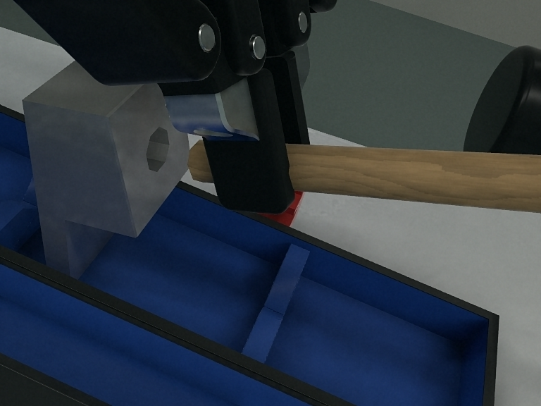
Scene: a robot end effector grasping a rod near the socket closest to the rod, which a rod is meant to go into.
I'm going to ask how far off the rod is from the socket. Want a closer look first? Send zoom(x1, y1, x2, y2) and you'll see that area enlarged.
zoom(100, 120, 210, 230)
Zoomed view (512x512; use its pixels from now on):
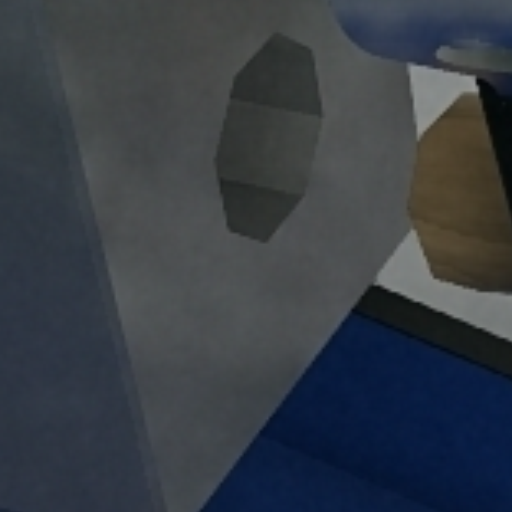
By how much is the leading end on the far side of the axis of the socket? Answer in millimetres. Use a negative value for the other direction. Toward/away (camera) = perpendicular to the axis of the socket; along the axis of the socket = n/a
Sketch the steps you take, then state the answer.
Leading end at [460, 192], socket at [271, 138]
Gap along the axis ≈ 12.3 mm
Pushed straight in, it lands at [289, 156]
Its miss has a component of 21.8 px away from the camera
Scale that way ≈ 7.18 px/mm
Offset = 21.8 / 7.18 = 3.0 mm
Answer: 3.0
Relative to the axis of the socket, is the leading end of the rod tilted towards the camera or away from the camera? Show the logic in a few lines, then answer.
If it were straight, the rod would be seen about 67° from end-on
It's seen about 54° from end-on
Its tail end leans 67 - 54 = 13° towards the camera, so its leading end points away from the camera
Answer: away
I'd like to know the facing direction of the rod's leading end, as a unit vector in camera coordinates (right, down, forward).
[-0.87, -0.09, 0.48]
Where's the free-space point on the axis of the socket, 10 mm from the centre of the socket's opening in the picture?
[411, 167]
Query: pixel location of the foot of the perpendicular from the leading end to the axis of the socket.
[444, 174]
